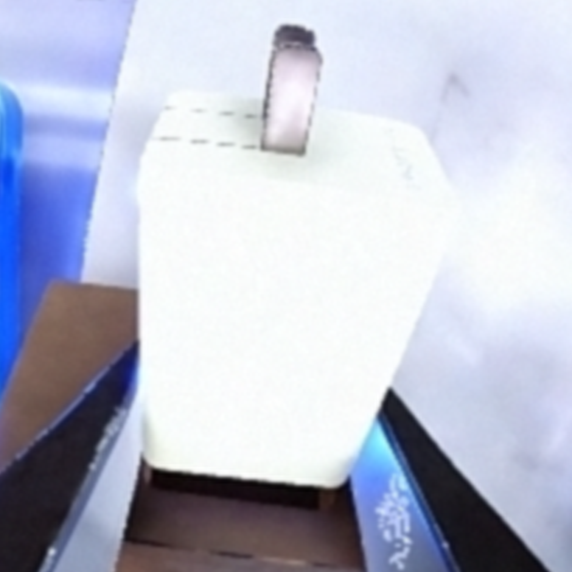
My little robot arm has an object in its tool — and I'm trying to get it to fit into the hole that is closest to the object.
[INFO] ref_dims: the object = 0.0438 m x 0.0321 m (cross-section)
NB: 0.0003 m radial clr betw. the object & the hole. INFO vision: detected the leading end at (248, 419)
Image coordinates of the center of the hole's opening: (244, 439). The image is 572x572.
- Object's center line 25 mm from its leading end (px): (265, 336)
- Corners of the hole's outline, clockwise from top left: (163, 374), (334, 398), (334, 512), (140, 486)
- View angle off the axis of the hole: 33.4 deg
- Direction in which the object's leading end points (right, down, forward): [-0.09, 0.65, 0.75]
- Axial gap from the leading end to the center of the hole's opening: 12 mm
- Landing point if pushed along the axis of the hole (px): (242, 446)

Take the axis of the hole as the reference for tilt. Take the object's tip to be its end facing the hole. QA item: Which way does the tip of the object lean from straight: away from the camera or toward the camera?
The tip leans 4.5° toward the camera.

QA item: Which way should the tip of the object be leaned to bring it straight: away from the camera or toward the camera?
The tip should be leaned 4.5° away from the camera.

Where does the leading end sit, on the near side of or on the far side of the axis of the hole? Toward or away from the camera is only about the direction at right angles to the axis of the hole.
Near side

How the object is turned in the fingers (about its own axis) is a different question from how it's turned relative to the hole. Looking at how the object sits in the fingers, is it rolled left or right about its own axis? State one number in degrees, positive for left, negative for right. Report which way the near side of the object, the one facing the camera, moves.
0.9
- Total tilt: 4.6 deg
